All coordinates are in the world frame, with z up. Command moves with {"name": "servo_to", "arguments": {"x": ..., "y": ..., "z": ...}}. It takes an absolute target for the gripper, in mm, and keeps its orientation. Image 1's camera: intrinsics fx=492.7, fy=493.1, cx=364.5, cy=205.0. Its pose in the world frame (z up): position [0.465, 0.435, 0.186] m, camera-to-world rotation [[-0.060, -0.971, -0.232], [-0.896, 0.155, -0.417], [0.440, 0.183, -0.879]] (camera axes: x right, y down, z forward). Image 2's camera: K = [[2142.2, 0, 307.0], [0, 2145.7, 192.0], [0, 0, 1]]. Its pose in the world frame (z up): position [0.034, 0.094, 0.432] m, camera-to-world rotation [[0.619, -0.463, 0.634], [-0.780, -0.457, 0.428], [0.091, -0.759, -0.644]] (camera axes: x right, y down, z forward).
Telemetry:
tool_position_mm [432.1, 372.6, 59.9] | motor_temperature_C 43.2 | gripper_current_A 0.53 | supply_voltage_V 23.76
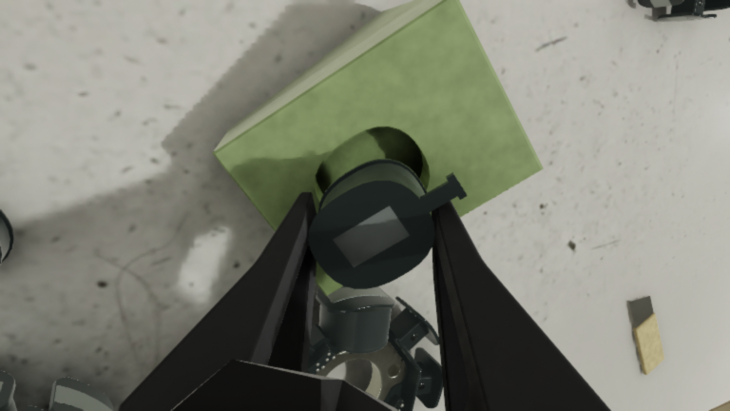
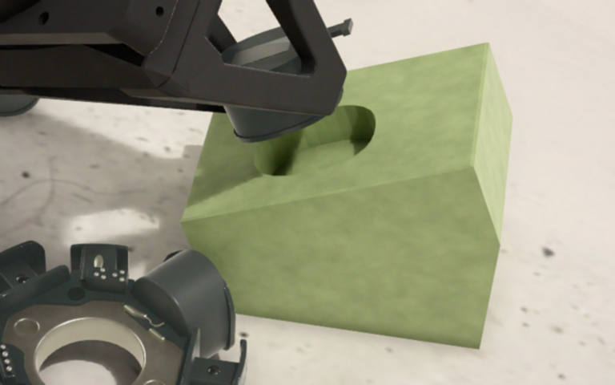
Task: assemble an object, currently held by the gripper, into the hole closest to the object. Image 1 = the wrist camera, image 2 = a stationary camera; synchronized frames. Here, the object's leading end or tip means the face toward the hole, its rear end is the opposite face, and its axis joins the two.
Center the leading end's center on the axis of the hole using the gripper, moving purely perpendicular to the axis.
{"name": "servo_to", "arguments": {"x": 436.3, "y": 372.0, "z": 60.9}}
